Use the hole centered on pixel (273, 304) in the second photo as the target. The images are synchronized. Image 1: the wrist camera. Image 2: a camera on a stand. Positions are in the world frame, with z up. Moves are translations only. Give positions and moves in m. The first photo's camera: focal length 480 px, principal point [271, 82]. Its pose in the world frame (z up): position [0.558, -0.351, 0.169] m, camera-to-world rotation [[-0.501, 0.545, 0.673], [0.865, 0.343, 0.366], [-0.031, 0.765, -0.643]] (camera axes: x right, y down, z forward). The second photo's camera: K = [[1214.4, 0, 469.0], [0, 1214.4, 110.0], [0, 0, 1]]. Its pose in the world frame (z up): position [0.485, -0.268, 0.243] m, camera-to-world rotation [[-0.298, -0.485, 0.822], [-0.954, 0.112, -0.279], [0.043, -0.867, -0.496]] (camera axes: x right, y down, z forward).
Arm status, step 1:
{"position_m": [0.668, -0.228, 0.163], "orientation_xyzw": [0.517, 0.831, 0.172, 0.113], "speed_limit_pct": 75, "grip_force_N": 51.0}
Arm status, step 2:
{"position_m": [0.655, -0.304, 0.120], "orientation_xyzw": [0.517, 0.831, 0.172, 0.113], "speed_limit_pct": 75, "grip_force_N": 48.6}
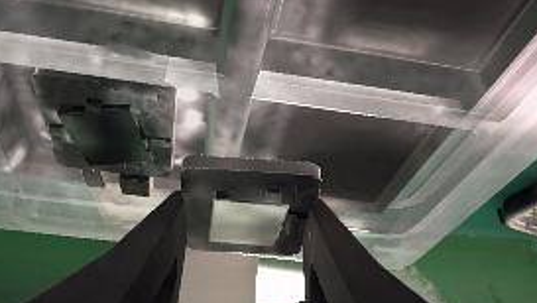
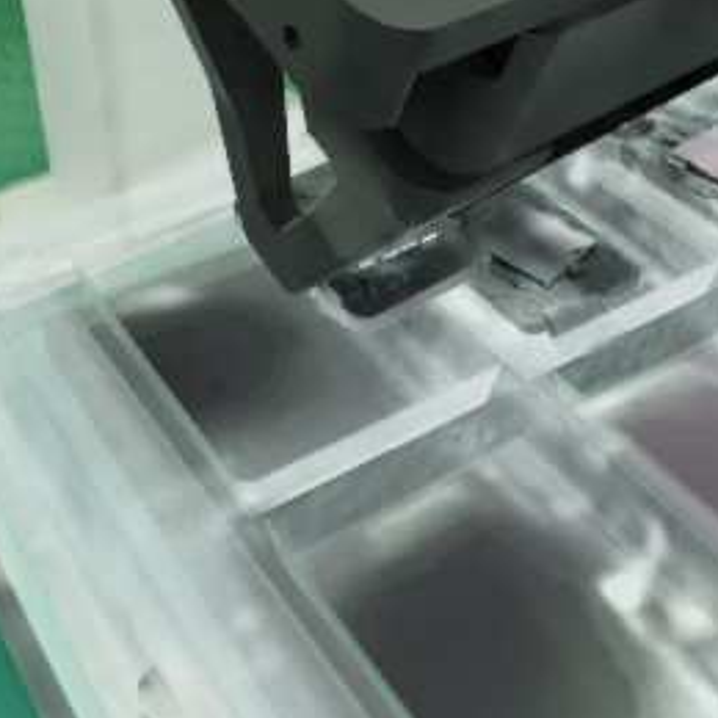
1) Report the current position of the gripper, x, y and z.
[0.655, -0.304, 0.120]

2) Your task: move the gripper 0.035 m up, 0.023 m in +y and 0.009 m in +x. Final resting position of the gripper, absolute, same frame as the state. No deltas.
[0.664, -0.281, 0.155]

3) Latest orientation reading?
[0.517, 0.831, 0.172, 0.113]
